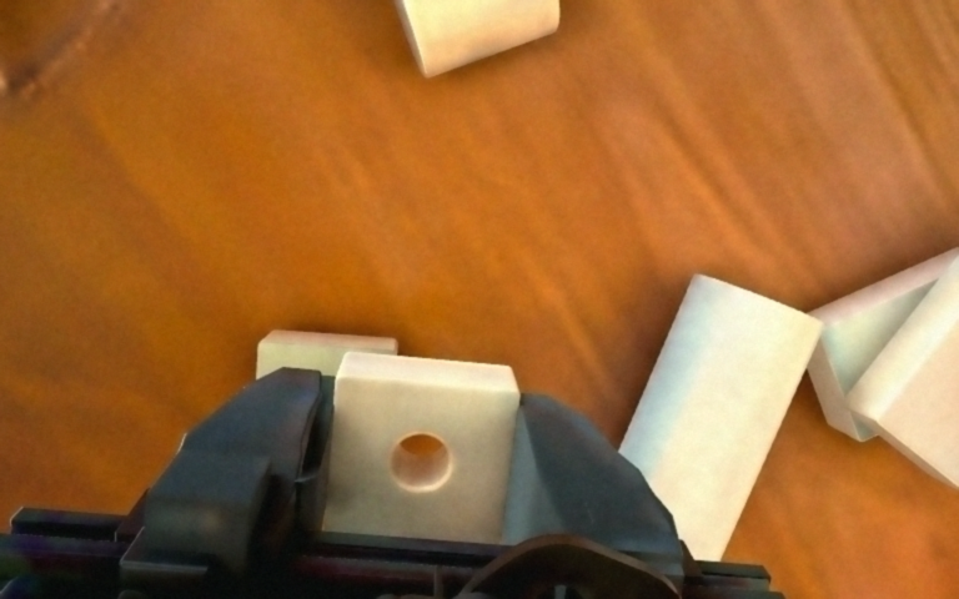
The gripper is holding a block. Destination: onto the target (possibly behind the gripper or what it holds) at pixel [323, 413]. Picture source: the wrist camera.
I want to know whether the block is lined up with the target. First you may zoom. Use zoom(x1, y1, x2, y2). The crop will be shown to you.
zoom(250, 89, 760, 599)
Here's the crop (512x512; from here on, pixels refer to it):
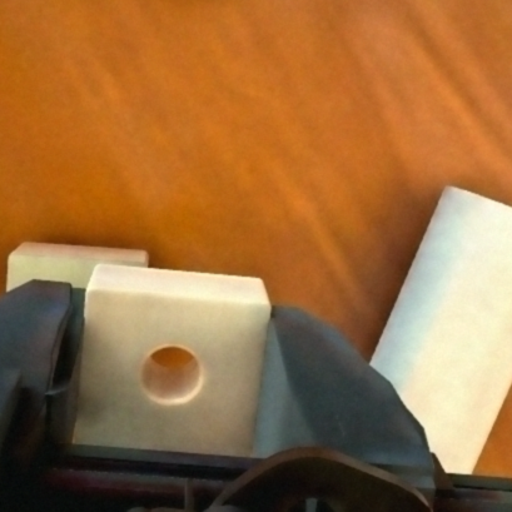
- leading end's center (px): (172, 344)
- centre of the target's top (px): (73, 325)
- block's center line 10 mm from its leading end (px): (171, 366)
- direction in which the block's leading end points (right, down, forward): [-0.06, -0.22, 0.97]
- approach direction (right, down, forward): [-0.08, -0.12, 0.99]
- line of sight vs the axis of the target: 16.4°
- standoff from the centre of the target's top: 23 mm
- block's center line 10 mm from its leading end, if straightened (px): (172, 360)
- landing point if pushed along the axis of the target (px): (172, 314)

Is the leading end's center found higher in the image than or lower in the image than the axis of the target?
higher

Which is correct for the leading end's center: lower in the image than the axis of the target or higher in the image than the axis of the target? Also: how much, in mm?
higher, 2 mm

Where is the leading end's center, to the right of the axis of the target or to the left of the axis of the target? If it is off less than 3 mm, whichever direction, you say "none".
right

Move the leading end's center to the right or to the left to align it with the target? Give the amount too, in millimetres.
left, 21 mm

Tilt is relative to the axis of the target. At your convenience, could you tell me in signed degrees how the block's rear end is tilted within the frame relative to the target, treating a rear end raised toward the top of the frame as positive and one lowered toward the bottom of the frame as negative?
-5.6°

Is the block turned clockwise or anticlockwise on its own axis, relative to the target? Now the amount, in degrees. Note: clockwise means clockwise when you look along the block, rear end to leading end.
clockwise, 1.1°
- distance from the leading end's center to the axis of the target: 21 mm
